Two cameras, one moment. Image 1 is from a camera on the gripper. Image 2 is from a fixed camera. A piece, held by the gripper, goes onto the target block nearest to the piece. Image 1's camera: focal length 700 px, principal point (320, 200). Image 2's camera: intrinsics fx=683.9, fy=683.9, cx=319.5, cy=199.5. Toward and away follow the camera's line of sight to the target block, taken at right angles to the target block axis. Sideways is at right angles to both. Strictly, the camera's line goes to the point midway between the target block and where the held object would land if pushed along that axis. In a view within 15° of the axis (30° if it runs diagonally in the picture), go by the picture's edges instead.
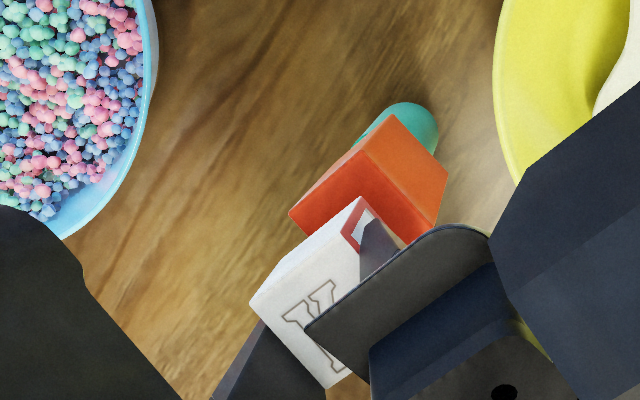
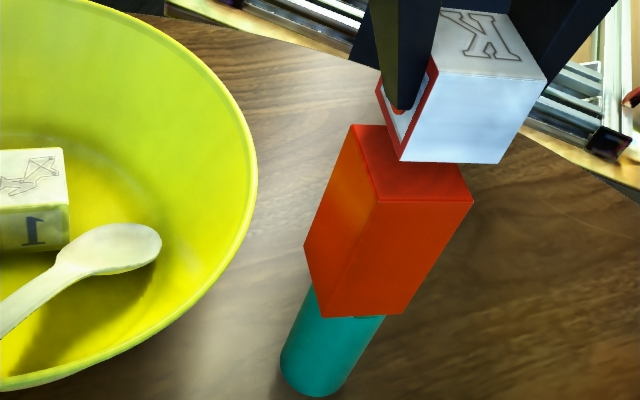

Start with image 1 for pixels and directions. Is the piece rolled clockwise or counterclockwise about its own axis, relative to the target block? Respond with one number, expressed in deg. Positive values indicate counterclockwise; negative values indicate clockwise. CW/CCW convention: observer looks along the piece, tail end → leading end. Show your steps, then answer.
Across its leading end, its midline runs from (320, 227) to (388, 305)
Matched to the target block, that would run from (319, 228) to (389, 304)
So it's rolled about 1° clockwise
Answer: -1

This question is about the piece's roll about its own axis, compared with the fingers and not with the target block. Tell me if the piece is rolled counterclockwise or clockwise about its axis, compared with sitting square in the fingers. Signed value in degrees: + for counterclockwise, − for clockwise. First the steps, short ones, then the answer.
Across its leading end, its midline runs from (320, 227) to (388, 305)
Square in the fingers, that would run from (319, 228) to (389, 305)
So it's rolled about 1° clockwise
Answer: -1

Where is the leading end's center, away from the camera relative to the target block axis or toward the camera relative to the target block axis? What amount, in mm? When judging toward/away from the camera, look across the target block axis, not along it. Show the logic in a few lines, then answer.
Image 1: leading end at (354, 266), target block at (358, 221)
Image 2: leading end at (434, 127), target block at (412, 161)
Let g be the gap along the axis, d the offset away from image 1's camera, and s the offset to the right in image 1
s ≈ 5.4 mm
In image 1 it looks 10.8 mm out along the axis: 0.36 g + 0.93 d - 0.04 s = 10.8
In image 2 it looks 11.3 mm out along the axis: 0.75 g + 0.54 d + 0.38 s = 11.3
Solving: g = 5.3 mm, d = 9.8 mm
Answer: away, 9.8 mm

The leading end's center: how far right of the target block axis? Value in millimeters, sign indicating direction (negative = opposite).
5.4
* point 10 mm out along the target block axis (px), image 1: (350, 233)
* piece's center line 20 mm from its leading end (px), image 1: (340, 297)
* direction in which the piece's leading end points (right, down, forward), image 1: [0.22, -0.28, 0.93]
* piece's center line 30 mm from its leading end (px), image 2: (476, 41)
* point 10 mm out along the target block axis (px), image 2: (425, 136)
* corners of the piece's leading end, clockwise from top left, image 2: (373, 91), (465, 96), (497, 165), (398, 162)
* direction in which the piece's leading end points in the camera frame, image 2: [-0.23, 0.65, 0.73]
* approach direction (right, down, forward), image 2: [-0.25, 0.63, 0.73]
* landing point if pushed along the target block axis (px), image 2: (427, 140)
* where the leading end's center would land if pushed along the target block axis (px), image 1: (358, 259)

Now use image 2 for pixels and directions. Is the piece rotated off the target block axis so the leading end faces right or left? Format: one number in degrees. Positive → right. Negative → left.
1
